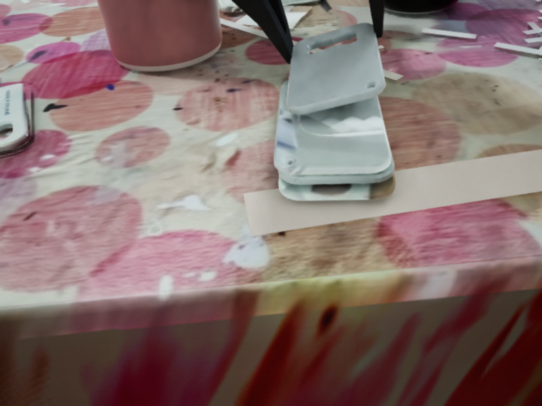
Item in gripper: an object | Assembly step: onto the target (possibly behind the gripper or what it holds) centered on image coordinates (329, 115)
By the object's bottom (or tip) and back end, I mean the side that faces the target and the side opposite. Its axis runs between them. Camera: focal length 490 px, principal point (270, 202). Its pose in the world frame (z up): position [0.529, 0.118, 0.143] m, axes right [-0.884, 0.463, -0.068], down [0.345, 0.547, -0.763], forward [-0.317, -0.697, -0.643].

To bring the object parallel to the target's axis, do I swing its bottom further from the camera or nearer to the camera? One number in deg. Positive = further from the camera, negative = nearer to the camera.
-2

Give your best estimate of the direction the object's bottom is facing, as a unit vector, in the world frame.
[-0.22, 0.11, -0.97]

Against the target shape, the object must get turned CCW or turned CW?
CCW

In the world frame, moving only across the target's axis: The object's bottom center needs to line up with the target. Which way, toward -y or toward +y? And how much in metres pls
+y, 0.0237 m

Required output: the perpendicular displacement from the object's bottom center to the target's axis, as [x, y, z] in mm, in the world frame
[18.4, 23.7, 0.0]

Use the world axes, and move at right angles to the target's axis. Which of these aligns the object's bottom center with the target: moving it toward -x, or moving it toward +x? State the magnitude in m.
+x, 0.0184 m

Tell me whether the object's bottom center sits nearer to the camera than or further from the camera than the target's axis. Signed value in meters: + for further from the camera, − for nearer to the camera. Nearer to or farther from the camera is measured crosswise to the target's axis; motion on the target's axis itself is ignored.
0.0299

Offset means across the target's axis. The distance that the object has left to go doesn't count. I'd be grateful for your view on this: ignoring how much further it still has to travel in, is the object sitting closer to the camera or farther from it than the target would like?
farther

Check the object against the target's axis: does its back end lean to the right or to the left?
left

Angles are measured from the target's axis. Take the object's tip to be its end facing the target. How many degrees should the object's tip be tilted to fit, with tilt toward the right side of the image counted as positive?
-14°
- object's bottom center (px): (334, 68)
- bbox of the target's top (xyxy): [274, 74, 391, 168]
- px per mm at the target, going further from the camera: 1.1
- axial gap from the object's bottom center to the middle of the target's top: 0.0090 m
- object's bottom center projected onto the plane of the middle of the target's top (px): (334, 85)
